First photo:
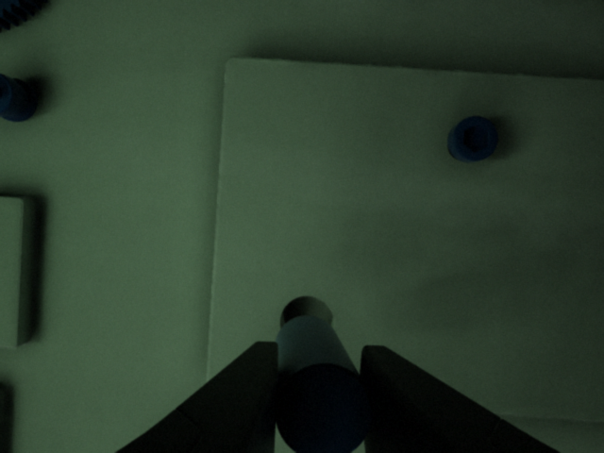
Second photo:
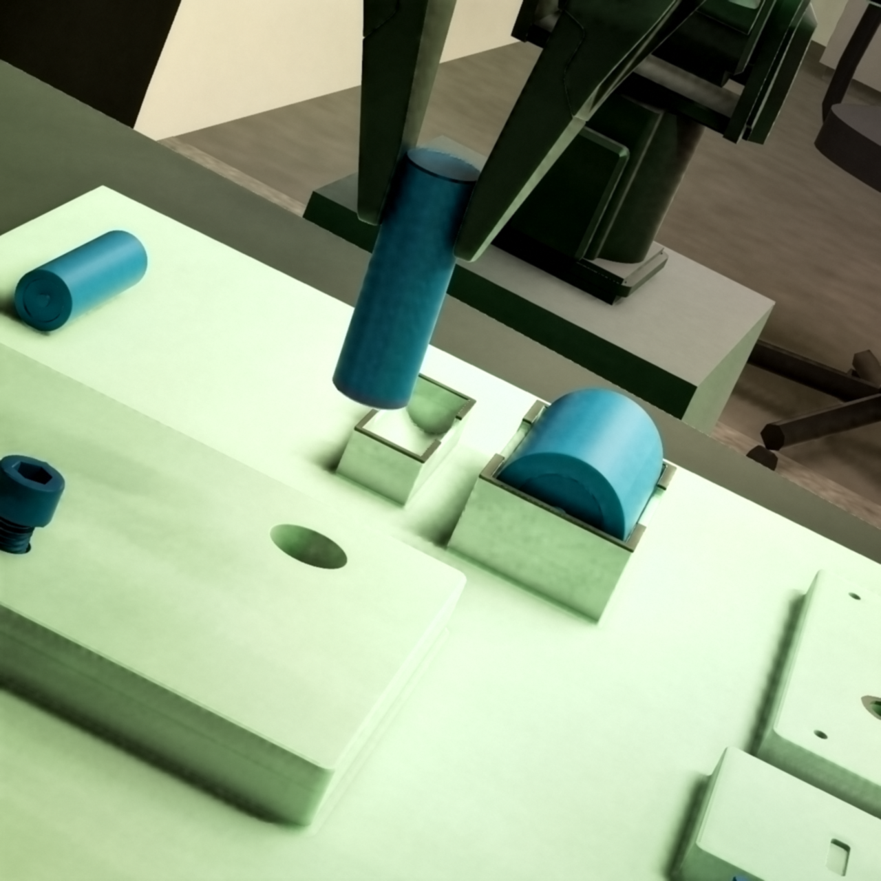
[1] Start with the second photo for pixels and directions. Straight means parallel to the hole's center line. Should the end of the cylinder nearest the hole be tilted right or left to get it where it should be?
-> left

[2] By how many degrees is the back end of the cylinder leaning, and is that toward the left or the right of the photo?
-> 5°, toward the left.

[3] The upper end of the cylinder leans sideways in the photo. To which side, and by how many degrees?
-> Left, 5°

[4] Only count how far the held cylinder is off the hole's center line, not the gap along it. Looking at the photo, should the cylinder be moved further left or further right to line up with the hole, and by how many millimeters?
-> Further right, 1 mm

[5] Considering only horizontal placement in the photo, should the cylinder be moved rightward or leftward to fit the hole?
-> It should be moved rightward.

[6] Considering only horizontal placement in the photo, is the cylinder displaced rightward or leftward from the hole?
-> It's displaced leftward.

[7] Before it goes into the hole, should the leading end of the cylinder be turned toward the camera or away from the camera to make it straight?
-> toward

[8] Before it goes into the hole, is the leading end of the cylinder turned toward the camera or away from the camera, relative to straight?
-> away

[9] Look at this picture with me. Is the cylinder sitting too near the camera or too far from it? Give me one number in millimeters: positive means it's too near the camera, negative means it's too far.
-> +2 mm

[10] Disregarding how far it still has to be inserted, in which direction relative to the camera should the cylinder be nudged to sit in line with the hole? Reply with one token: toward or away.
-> away
